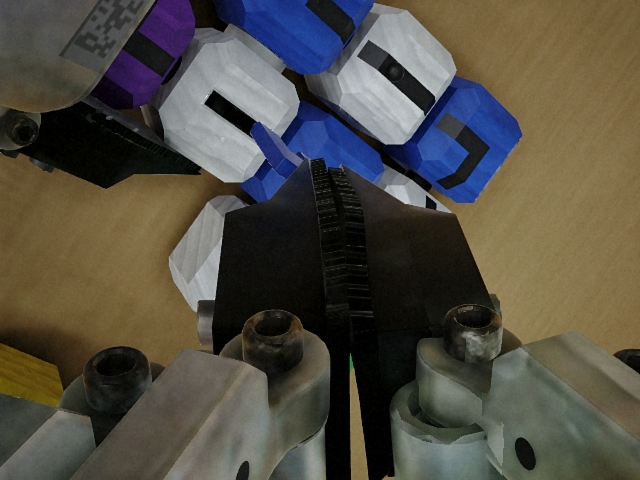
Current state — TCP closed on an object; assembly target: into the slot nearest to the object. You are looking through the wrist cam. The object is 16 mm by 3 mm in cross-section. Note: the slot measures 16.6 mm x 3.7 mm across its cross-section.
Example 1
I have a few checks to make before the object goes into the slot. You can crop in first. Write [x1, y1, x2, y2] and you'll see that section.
[160, 20, 340, 200]
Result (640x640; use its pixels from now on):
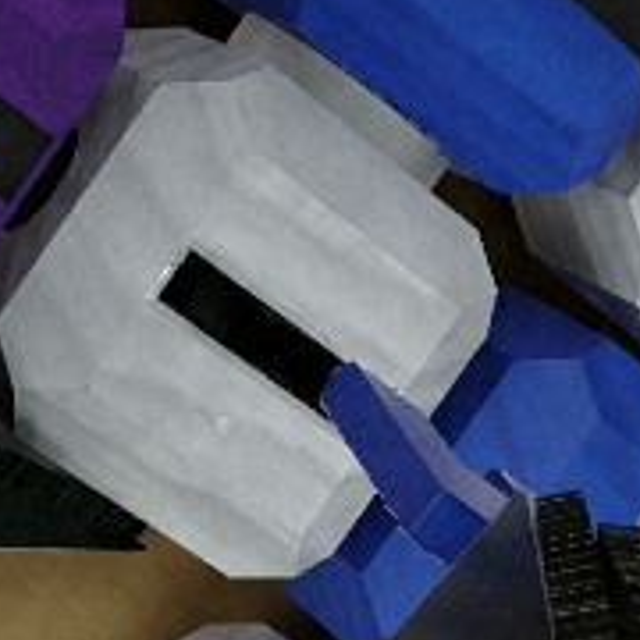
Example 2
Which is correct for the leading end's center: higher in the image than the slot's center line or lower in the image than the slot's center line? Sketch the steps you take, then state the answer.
Leading end at (429, 441), slot at (276, 347)
Gap along the axis ≈ 27.7 mm
Pushed straight in, it lands at (264, 328)
Its miss has a component of 20.6 px up in the image
Scale that way ≈ 15.19 px/mm
Offset = 20.6 / 15.19 = 1.4 mm
So: higher
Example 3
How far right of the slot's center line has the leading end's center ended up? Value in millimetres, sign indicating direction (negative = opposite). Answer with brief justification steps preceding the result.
Leading end at (429, 441), slot at (276, 347)
Gap along the axis ≈ 27.7 mm
Pushed straight in, it lands at (264, 328)
Its miss has a component of 10.8 px left
Scale that way ≈ 14.76 px/mm
Offset = 10.8 / 14.76 = 0.7 mm
So: -0.7
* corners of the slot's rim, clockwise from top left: (193, 249), (388, 393), (354, 441), (158, 300)
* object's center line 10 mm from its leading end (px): (476, 506)
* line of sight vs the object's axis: 25 degrees
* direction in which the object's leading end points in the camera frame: [-0.29, -0.45, 0.84]
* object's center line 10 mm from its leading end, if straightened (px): (501, 491)
